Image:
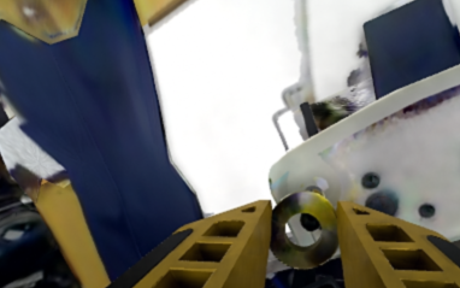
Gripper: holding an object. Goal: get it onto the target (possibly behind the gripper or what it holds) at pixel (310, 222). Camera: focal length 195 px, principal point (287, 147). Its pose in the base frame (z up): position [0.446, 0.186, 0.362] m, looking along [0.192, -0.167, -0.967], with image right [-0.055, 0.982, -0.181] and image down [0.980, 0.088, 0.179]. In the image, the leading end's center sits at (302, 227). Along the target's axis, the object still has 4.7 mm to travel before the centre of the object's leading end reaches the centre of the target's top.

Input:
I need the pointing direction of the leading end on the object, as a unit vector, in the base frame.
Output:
[0.20, -0.08, -0.98]
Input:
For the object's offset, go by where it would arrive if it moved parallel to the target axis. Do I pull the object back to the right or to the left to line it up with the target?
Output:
right
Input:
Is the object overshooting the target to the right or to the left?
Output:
left
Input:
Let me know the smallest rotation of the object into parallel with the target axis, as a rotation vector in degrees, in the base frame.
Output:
[4, 12, 0]
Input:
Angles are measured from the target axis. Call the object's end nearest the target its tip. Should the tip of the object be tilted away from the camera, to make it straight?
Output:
No
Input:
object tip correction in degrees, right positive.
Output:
4
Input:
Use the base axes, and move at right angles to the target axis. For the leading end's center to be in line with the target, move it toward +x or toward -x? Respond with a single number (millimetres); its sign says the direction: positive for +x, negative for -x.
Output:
0
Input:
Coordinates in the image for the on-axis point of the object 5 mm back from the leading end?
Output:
(302, 231)
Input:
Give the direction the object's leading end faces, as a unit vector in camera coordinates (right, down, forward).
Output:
[0.09, 0.01, 1.00]
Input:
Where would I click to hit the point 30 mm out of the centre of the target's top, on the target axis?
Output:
(305, 268)
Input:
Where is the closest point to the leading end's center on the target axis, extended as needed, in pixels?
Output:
(310, 228)
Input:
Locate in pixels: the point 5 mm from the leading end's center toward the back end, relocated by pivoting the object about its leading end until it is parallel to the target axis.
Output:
(301, 233)
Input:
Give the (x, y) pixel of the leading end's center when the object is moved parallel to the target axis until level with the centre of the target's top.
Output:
(303, 222)
